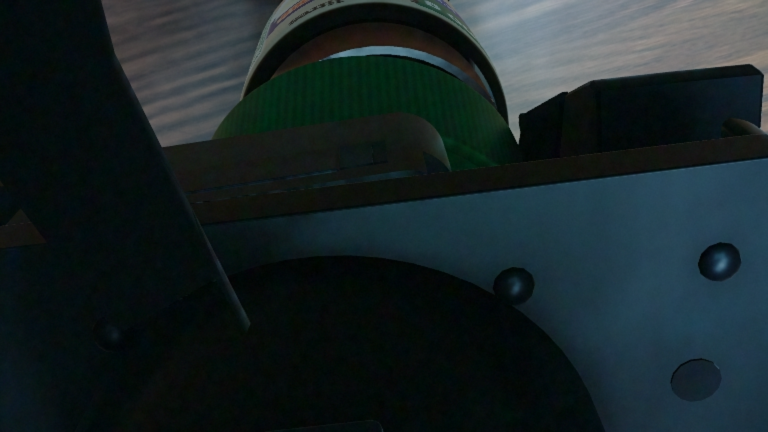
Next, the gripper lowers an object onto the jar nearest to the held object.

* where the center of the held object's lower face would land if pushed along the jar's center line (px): (361, 181)
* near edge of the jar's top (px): (365, 45)
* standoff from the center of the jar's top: 10 mm
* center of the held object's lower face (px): (363, 200)
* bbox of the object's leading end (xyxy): [199, 55, 524, 315]
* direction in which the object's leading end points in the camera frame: [-0.05, -0.62, 0.78]
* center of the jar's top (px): (380, 177)
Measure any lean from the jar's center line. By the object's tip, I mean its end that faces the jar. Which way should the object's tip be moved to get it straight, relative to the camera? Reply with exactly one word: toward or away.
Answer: away
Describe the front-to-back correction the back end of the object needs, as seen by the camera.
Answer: Leaning toward the camera
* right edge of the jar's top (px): (514, 161)
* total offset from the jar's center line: 4 mm
